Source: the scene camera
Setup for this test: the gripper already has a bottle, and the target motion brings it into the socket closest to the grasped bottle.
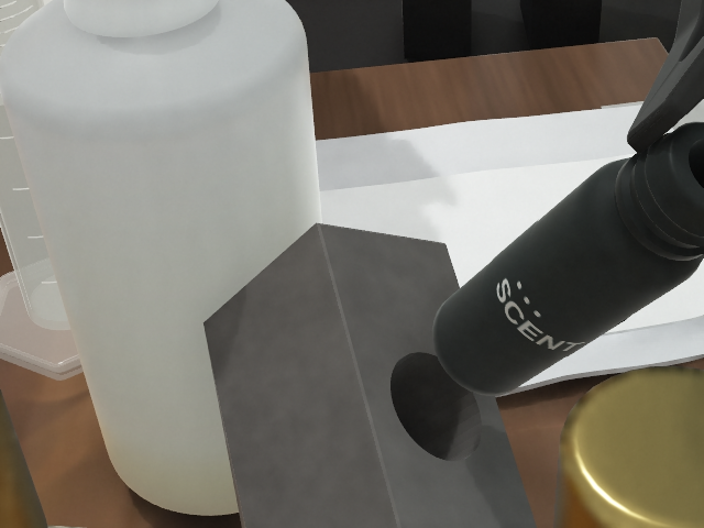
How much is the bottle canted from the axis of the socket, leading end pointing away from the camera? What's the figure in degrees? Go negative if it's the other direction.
19
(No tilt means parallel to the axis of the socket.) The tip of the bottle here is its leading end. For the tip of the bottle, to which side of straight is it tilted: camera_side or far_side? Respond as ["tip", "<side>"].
["tip", "far_side"]
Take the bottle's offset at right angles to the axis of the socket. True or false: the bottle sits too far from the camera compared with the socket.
True
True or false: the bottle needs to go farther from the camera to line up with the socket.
False
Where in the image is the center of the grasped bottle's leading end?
(479, 344)
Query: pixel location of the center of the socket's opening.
(437, 405)
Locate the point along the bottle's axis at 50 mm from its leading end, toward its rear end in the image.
(607, 249)
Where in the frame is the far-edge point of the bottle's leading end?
(517, 320)
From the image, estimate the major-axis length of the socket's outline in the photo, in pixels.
119 px
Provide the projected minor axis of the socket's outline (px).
77 px
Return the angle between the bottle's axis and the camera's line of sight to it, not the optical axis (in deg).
34°
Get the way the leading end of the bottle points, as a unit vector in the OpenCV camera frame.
[-0.35, 0.39, 0.85]
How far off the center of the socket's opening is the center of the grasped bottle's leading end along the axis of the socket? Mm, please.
13.3 mm
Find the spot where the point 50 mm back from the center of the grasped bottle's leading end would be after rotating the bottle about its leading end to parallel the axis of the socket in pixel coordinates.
(660, 224)
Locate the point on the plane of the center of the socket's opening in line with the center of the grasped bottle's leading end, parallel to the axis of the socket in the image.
(439, 371)
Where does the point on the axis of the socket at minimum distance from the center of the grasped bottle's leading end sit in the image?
(478, 379)
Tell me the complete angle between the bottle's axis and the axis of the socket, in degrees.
19°
